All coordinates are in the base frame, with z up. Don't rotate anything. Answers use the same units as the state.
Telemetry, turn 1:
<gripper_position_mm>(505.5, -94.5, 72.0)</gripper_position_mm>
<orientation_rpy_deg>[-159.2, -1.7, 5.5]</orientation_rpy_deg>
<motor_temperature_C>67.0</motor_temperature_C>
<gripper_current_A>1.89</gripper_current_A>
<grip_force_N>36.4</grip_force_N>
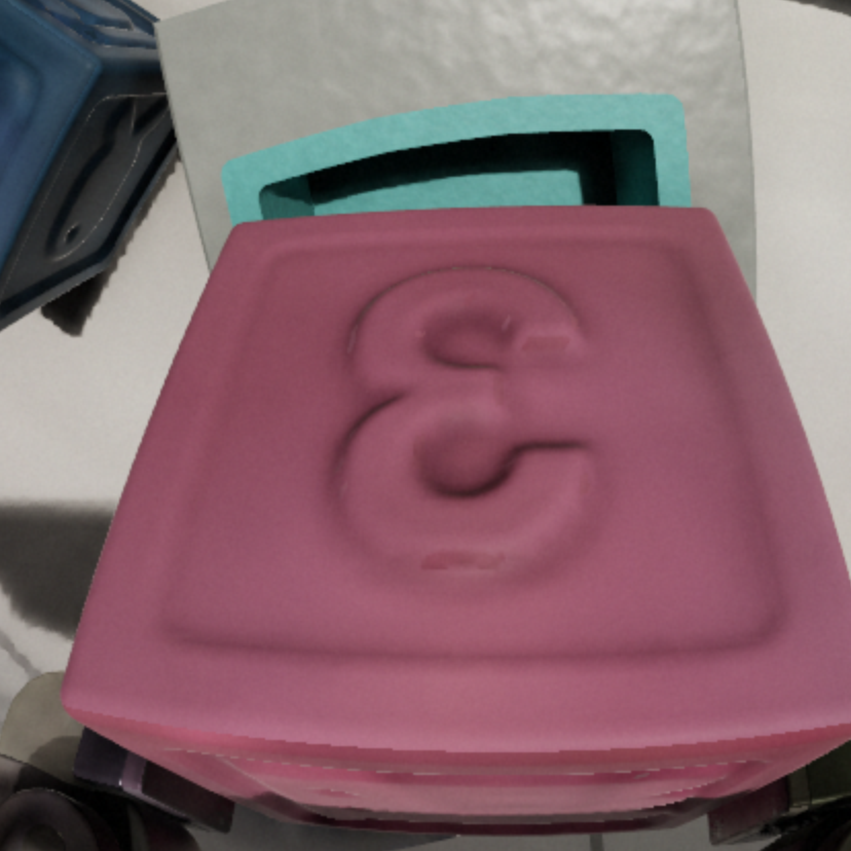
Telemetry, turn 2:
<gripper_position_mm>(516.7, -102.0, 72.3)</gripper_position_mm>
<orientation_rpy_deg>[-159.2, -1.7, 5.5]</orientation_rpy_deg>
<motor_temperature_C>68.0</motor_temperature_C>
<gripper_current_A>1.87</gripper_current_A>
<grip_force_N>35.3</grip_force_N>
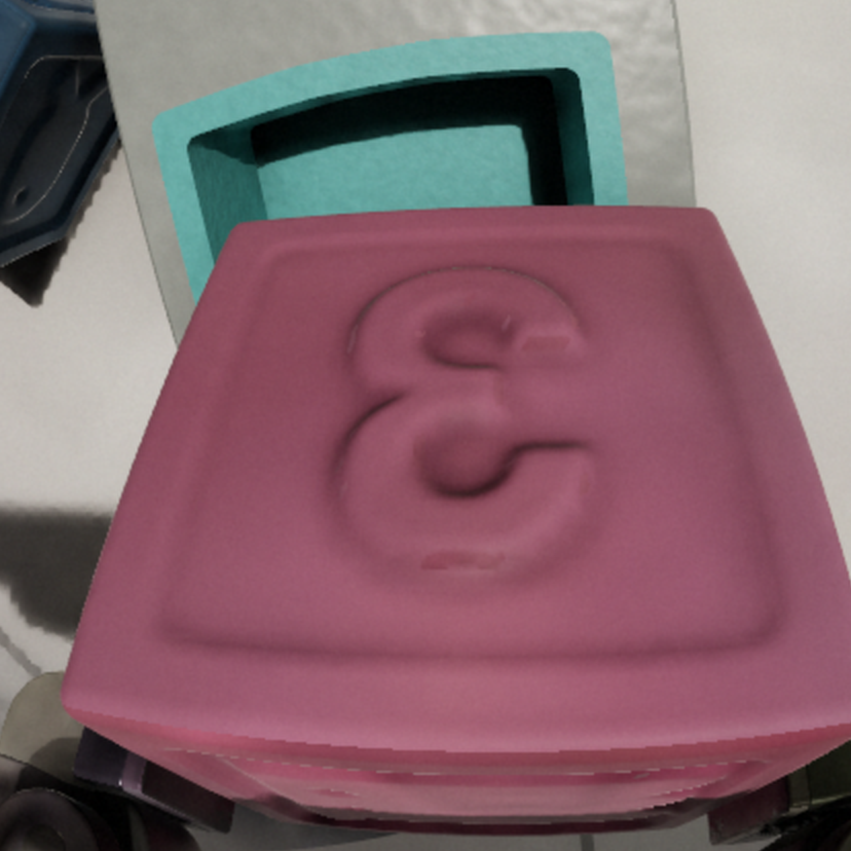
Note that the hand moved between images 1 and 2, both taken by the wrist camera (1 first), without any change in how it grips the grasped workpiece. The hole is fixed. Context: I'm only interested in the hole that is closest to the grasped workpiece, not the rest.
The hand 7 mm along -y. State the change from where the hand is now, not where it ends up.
(0.0, -7.0, 0.0)

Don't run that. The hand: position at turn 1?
(505.5, -94.5, 72.0)
